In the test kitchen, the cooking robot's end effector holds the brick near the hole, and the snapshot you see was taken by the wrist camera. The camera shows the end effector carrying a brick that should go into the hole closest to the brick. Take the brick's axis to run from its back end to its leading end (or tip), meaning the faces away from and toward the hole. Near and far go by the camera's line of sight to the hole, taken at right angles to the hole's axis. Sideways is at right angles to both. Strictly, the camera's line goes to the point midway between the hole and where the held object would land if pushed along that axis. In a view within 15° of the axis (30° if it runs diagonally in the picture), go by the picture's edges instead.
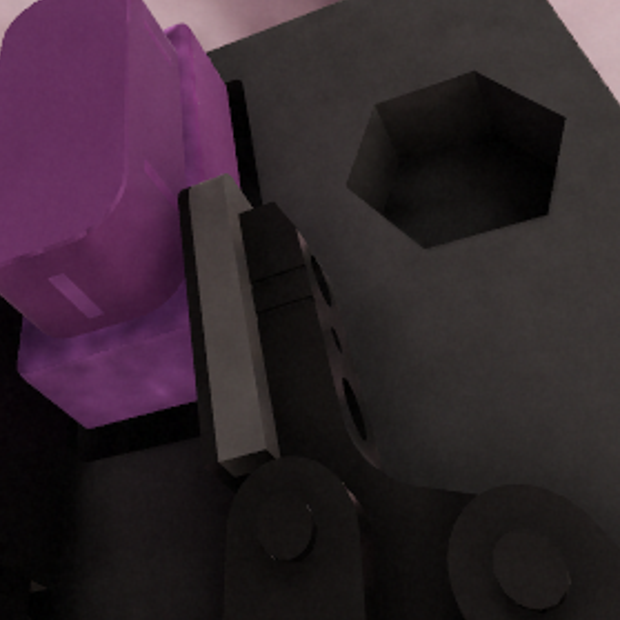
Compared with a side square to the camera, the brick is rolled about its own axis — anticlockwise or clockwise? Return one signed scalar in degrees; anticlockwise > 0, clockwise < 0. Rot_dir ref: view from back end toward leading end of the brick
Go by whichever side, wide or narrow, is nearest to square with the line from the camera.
-29
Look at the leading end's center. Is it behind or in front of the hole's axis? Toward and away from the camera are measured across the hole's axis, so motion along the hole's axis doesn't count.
behind
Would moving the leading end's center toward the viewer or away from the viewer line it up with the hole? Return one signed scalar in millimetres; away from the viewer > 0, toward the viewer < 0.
-1.6
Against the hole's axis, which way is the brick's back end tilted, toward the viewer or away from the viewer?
away
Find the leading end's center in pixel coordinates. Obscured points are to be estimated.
(164, 230)
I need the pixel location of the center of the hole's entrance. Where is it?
(171, 240)
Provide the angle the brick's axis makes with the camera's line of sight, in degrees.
44°
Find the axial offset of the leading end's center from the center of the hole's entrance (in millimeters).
1.5 mm
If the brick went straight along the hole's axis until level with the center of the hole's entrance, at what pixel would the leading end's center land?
(168, 234)
